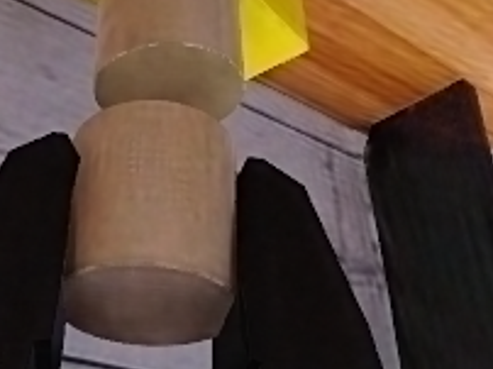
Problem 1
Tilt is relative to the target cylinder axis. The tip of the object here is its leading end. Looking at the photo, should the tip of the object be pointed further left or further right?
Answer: It should be pointed further left.
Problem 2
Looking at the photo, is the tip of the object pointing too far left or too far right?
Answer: It's pointing too far right.
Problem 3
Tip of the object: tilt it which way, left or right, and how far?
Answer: 2° to the left
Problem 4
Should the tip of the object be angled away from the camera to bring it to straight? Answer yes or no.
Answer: no
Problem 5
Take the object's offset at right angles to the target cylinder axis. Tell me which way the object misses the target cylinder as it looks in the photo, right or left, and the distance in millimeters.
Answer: Left, 2.7 millimeters
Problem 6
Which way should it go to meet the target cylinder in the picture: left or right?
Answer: Right
